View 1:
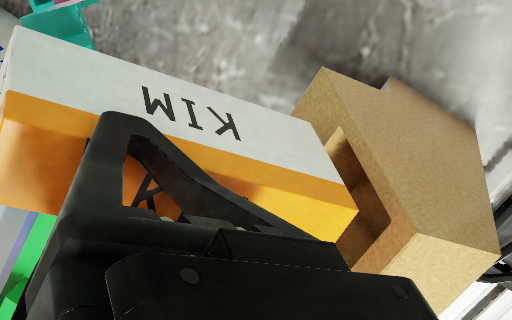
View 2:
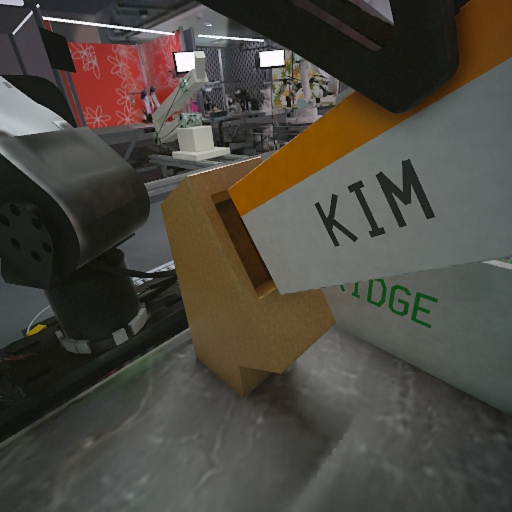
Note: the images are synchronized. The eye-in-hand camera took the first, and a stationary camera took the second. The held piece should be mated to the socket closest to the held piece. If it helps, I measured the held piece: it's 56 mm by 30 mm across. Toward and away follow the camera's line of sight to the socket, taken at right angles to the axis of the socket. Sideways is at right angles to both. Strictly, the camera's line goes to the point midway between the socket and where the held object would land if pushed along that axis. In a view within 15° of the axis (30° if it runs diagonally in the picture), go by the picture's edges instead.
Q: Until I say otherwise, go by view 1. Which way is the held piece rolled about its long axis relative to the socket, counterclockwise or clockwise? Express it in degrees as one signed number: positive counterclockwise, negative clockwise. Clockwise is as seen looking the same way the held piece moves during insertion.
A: 2
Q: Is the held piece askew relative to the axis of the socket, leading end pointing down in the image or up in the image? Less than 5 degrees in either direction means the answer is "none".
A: none
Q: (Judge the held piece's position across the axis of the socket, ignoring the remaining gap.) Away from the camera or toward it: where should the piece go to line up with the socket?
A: Toward it
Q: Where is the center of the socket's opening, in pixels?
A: [341, 197]
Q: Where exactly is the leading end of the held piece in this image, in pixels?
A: [313, 191]
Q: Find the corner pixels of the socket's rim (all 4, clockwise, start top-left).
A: [339, 125], [392, 221], [342, 278], [300, 178]
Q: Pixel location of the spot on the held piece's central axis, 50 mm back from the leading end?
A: [201, 160]
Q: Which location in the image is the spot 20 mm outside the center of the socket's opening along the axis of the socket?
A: [300, 186]
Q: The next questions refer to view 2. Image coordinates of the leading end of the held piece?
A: [274, 232]
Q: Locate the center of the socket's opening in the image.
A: [257, 237]
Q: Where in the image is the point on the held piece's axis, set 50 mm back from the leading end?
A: [357, 195]
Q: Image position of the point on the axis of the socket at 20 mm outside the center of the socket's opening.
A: [281, 226]
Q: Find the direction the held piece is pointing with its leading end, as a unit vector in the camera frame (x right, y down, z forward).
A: [-0.57, 0.21, 0.80]
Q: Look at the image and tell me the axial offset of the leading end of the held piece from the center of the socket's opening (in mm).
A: 12.3 mm
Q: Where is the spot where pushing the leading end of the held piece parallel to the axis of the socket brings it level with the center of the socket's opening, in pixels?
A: [260, 238]
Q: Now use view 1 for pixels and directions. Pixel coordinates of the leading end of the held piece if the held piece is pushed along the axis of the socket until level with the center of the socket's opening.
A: [338, 197]
